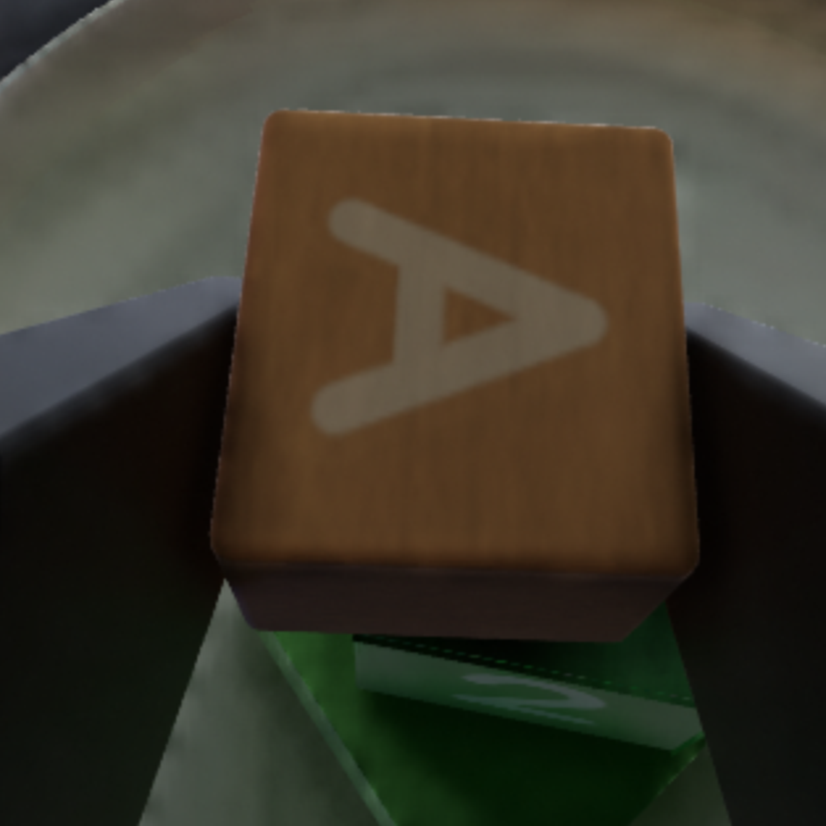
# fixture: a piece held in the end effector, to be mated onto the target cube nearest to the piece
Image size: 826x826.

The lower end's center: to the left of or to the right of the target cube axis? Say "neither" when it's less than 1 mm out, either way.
left
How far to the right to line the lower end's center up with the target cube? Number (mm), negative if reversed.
10.7
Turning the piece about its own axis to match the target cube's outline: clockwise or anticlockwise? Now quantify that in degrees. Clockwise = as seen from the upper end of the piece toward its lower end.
clockwise, 8°
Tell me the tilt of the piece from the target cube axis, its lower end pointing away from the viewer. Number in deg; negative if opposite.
1
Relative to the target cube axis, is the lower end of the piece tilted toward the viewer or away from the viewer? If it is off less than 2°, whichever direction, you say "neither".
neither
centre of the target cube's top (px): (570, 472)
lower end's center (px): (444, 436)
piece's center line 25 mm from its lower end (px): (460, 337)
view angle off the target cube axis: 16°
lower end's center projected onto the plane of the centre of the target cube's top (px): (442, 454)
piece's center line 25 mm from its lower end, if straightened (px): (459, 329)
